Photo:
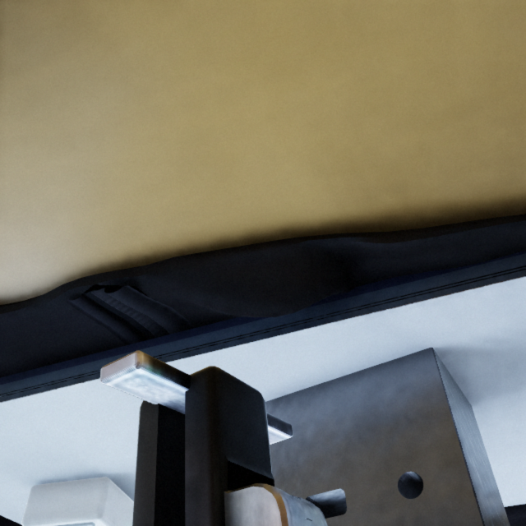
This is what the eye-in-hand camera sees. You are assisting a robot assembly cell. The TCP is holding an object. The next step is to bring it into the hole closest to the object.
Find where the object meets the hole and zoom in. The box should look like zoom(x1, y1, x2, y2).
zoom(240, 286, 480, 526)
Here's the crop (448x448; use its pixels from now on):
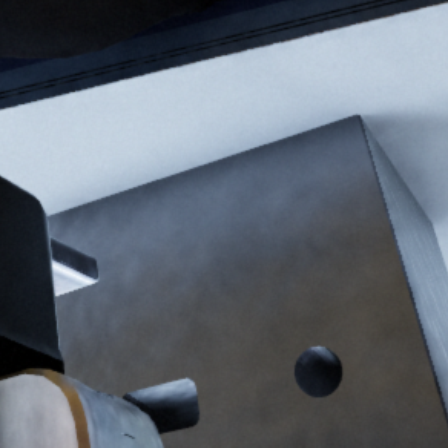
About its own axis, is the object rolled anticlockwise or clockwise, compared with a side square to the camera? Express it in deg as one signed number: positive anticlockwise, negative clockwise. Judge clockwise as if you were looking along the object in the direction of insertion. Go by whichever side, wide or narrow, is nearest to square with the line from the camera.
36
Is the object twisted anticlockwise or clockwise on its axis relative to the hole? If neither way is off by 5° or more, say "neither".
neither
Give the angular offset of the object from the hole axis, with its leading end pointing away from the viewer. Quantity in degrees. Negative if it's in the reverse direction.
4
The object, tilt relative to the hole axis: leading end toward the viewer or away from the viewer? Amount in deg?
Away, 4°
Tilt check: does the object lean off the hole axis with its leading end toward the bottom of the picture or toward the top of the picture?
Up
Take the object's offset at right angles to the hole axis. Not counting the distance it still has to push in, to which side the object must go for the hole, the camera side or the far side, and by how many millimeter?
To the far side, 4.1 mm.
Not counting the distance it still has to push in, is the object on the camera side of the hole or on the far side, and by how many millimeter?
On the camera side, 4.1 mm.
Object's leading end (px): [69, 280]
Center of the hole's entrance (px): [159, 409]
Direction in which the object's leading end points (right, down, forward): [0.54, 0.46, 0.70]
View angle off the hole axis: 31°
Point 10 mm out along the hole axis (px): [132, 392]
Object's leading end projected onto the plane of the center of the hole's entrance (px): [202, 377]
